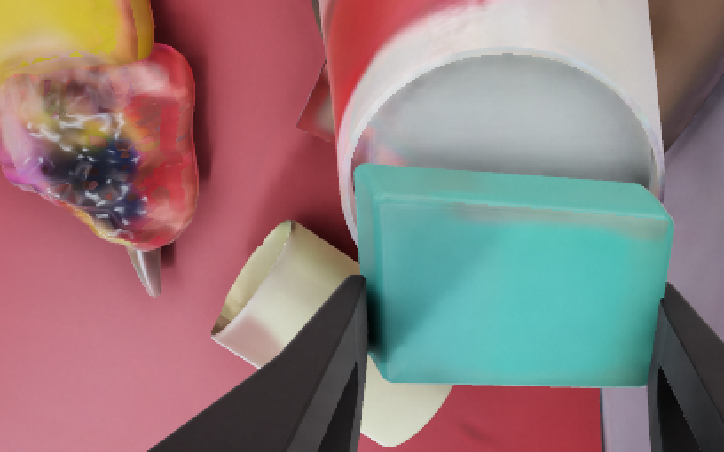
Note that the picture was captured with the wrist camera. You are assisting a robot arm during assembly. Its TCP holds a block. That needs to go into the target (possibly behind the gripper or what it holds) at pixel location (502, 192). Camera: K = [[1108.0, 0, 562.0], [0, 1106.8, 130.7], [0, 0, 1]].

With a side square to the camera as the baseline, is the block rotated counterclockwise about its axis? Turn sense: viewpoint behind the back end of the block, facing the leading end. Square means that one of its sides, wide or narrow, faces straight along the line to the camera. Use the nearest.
No
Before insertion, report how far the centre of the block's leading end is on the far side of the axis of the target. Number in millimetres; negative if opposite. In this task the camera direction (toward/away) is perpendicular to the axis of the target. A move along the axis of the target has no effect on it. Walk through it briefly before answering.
Leading end at [501, 264], target at [502, 192]
Gap along the axis ≈ 3.8 mm
Pushed straight in, it lands at [501, 250]
Its miss has a component of 57.6 px away from the camera
Scale that way ≈ 4.93 px/mm
Offset = 57.6 / 4.93 = 11.7 mm
Final answer: 11.7
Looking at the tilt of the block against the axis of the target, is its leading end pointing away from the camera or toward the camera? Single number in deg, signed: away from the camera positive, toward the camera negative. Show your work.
If it were straight, the block would be seen about 38° from end-on
It's seen about 40° from end-on
Its back end leans 40 - 38 = 2° away from the camera, so its leading end points toward the camera
Final answer: -2
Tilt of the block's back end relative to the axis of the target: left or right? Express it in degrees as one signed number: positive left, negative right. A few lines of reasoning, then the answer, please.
Leading end at [501, 264]
10 mm back along its center line: [501, 305]
If it were straight, that would be at [500, 303]
The difference has a component of 0.7 px right
At about 6.36 px/mm, that's 0.7 / 6.36 = 0.1 mm
Its back end leans asin(0.1 / 10) = 1° that way, so its leading end points left
Final answer: -1
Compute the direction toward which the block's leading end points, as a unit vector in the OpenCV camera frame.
[-0.05, -0.55, 0.83]
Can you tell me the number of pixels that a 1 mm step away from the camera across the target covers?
5.1
